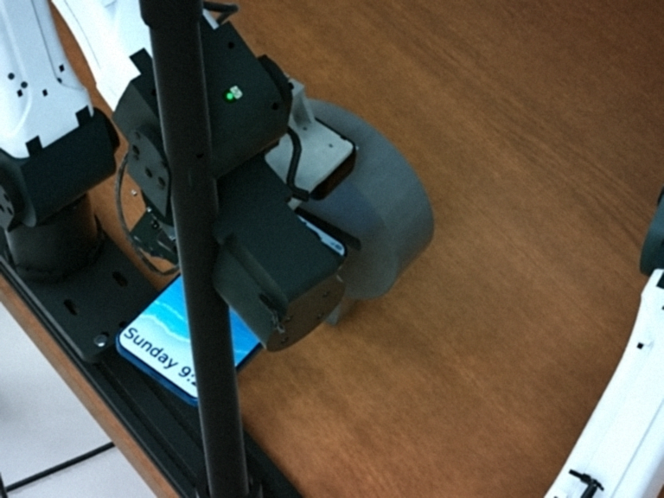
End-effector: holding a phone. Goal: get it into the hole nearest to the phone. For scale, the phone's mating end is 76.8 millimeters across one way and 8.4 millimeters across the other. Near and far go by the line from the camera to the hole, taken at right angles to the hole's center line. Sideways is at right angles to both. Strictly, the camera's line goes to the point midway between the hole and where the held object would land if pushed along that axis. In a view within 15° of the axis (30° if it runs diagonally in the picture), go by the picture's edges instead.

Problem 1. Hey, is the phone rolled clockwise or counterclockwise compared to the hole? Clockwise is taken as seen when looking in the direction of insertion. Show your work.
Across its leading end, its midline runs from [273, 197] to [347, 248]
Matched to the hole, that would run from [273, 201] to [347, 244]
So it's rolled about 8° clockwise
Answer: clockwise
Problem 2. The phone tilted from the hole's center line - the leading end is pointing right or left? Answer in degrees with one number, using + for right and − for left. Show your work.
Leading end at [310, 222]
50 mm back along its center line: [262, 268]
If it were straight, that would be at [264, 270]
The difference has a component of 1.9 px left
At about 1.52 px/mm, that's 1.9 / 1.52 = 1.2 mm
Its back end leans asin(1.2 / 50) = 1° that way, so its leading end points right
Answer: 1
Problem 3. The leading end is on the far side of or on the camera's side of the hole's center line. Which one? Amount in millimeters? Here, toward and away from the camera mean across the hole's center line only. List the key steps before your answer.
Leading end at [310, 222], hole at [312, 220]
Gap along the axis ≈ 4.2 mm
Pushed straight in, it lands at [313, 218]
Its miss has a component of 1.7 px towards the camera
Scale that way ≈ 0.75 px/mm
Offset = 1.7 / 0.75 = 2.3 mm
Answer: camera's side, 2.3 mm
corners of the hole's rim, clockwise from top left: [264, 188], [360, 240], [361, 252], [265, 200]
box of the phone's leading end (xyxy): [272, 193, 347, 252]
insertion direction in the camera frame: [0.60, -0.63, 0.50]
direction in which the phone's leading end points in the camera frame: [0.62, -0.61, 0.50]
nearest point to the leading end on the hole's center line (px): [308, 224]
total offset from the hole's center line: 2.3 mm
